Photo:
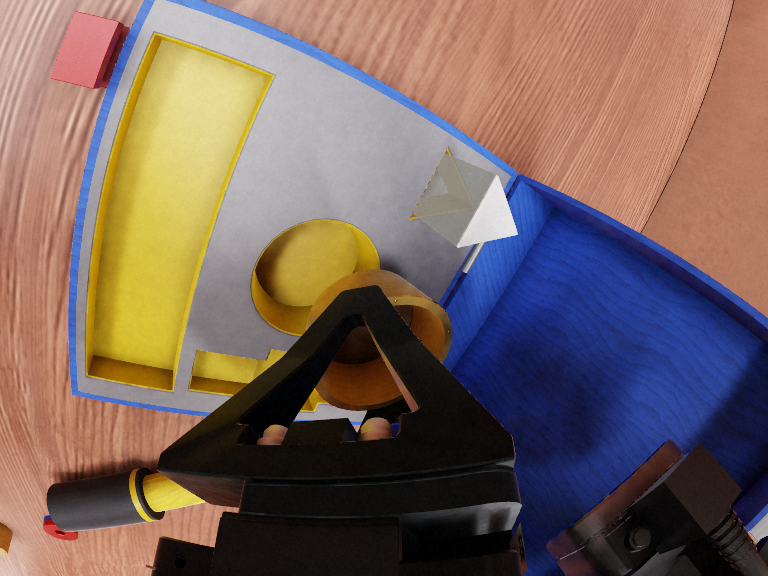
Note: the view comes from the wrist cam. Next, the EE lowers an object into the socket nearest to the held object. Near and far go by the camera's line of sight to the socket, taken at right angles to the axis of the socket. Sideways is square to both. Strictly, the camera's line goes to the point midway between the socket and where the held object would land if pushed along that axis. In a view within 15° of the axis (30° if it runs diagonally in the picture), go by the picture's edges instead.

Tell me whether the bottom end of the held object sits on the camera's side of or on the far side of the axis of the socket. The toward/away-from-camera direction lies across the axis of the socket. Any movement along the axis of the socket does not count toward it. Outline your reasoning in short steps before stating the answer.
Leading end at x=362, y=320, socket at x=318, y=283
Gap along the axis ≈ 17.6 mm
Pushed straight in, it lands at x=349, y=298
Its miss has a component of 28.7 px away from the camera
Scale that way ≈ 1.78 px/mm
Offset = 28.7 / 1.78 = 16.1 mm
Final answer: Far side
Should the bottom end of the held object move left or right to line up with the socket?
Left
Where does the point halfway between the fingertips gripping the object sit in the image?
x=379, y=347
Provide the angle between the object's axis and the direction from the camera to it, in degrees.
43 degrees
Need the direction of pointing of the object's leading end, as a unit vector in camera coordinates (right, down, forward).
[-0.38, -0.52, 0.76]
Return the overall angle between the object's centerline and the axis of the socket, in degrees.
1 degree
